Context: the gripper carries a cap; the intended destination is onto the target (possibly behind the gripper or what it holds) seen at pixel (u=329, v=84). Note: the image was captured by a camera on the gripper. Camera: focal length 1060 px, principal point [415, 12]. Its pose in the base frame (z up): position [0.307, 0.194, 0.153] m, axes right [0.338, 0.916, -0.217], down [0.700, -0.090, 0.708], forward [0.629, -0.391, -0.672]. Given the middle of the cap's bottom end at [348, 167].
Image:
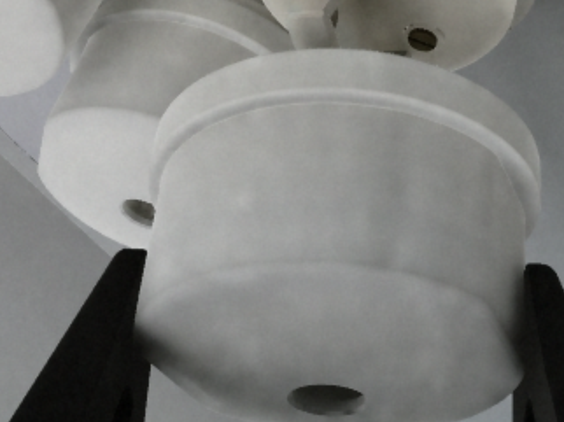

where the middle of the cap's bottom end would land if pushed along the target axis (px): [374, 86]
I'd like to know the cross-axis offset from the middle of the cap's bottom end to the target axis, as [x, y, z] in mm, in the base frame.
[-1.2, -6.6, 0.0]
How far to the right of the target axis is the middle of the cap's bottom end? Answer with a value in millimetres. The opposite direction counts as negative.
6
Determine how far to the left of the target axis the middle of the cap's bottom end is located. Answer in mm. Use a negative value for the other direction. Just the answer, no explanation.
-6
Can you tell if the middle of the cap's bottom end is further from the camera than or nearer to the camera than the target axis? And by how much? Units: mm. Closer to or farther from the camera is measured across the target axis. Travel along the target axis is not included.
nearer, 3 mm
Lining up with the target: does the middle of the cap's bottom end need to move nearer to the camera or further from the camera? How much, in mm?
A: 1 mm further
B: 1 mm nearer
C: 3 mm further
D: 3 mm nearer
C
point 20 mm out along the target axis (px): [287, 199]
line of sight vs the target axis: 53°
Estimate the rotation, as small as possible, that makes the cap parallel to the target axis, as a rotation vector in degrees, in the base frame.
[9, -6, 0]
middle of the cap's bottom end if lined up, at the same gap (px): [300, 163]
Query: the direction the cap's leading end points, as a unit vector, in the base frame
[-0.10, -0.16, -0.98]
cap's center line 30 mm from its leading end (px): [328, 390]
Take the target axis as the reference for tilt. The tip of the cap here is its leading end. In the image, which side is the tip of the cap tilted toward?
Left
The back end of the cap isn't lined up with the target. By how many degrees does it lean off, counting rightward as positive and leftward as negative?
+11°
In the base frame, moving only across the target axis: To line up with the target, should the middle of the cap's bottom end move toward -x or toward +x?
-x
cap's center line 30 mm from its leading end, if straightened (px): [279, 380]
